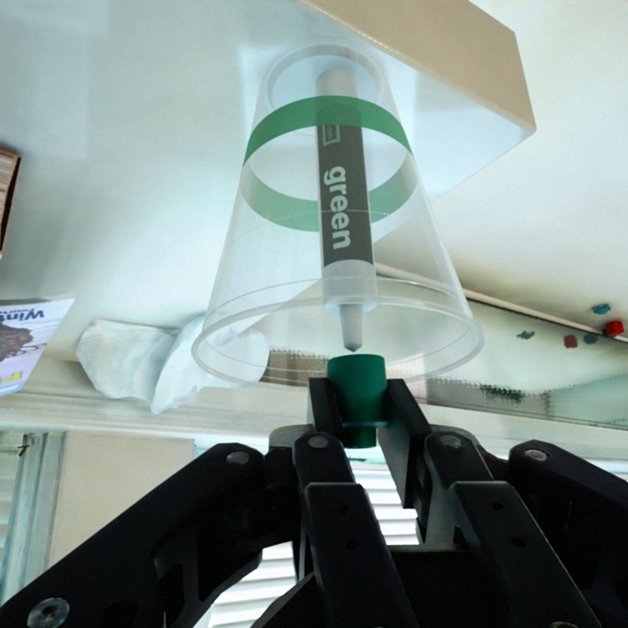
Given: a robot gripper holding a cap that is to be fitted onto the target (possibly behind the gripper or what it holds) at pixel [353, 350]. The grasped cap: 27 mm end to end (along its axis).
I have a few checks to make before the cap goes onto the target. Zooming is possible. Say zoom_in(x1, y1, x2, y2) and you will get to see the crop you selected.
zoom_in(290, 320, 440, 470)
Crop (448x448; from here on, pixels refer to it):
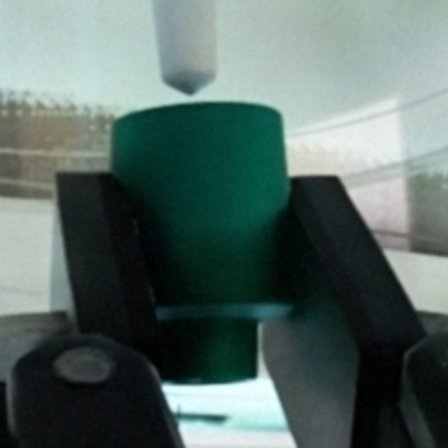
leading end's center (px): [195, 117]
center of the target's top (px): [189, 91]
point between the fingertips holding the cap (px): [190, 258]
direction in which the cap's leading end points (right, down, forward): [-0.01, -0.95, 0.31]
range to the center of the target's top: 16.9 cm
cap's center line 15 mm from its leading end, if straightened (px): [204, 258]
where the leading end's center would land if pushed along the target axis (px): [193, 96]
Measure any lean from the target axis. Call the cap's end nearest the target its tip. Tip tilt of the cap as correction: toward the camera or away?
As correction, the tip should be tilted 4° away from the camera.
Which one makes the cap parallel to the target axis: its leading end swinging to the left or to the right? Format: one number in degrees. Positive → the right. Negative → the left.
-2
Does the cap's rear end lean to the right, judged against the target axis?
no
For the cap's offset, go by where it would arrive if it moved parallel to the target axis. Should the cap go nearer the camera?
Yes
